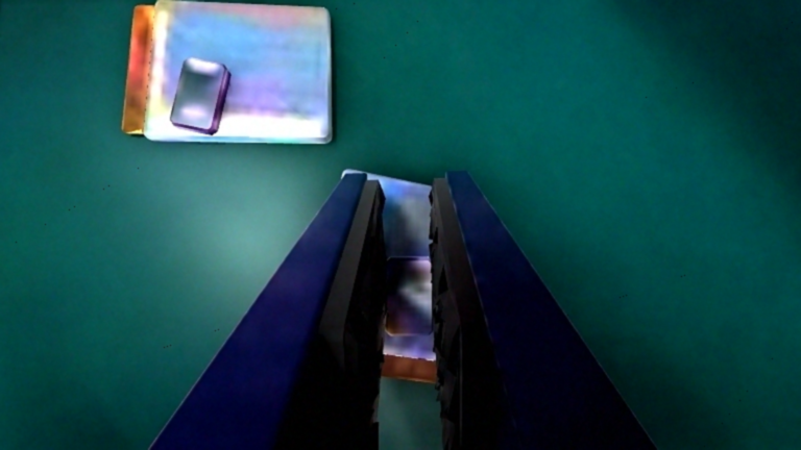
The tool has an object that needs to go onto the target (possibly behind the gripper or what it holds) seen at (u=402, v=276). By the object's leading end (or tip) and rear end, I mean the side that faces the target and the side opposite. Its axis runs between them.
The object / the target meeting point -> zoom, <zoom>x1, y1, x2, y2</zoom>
<zoom>190, 50, 590, 450</zoom>
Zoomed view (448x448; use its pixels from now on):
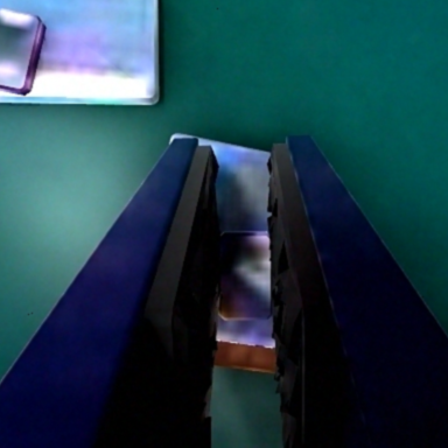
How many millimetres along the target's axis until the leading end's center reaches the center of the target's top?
Hard to tell from nearly end-on: roughly 5 to 16 mm. A side view would settle it.
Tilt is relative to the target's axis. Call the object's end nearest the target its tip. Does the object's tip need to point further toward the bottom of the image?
Yes
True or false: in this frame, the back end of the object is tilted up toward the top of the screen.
False
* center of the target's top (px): (238, 254)
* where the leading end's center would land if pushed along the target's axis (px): (243, 272)
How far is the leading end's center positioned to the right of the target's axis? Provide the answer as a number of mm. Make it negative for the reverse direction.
0.9
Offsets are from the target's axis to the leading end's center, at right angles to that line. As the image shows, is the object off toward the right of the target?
Yes
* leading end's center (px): (245, 273)
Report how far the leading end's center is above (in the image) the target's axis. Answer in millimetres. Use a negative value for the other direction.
-3.1
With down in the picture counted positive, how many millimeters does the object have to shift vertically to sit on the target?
-3.1 mm
